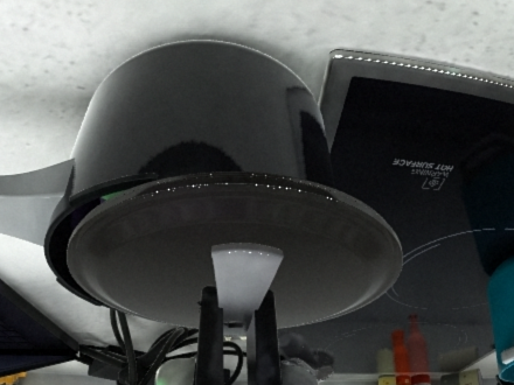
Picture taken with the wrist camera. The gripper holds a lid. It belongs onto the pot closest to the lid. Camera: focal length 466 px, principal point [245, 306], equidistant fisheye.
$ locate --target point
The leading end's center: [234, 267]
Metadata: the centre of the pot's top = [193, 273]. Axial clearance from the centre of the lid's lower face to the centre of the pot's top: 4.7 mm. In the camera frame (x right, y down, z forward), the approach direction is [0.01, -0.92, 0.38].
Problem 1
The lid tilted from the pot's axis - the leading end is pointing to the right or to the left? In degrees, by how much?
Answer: Left, 1°
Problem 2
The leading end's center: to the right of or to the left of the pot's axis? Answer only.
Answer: Right
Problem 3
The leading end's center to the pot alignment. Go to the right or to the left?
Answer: Left
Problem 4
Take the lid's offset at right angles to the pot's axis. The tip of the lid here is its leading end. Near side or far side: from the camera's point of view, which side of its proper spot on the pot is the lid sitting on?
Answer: Near side
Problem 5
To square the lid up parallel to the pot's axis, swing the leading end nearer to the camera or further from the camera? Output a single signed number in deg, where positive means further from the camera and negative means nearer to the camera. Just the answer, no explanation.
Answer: 2
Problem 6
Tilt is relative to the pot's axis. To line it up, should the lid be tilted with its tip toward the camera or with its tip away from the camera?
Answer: Tilt it 2° with its tip away from the camera.
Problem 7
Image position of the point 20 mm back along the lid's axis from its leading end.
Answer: [234, 322]
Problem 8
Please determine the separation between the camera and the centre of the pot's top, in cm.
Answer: 17.6 cm
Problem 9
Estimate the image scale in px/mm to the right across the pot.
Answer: 2.6
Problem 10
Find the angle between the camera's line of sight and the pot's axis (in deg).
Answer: 64°
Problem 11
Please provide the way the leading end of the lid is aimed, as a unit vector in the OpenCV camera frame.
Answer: [0.00, -0.94, 0.35]
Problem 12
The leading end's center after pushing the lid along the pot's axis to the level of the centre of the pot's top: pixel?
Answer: [234, 255]
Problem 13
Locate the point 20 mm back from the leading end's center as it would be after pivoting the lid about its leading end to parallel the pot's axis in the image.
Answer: [233, 322]
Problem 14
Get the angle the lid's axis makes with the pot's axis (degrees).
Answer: 2°
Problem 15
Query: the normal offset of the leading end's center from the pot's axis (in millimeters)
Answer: 21 mm
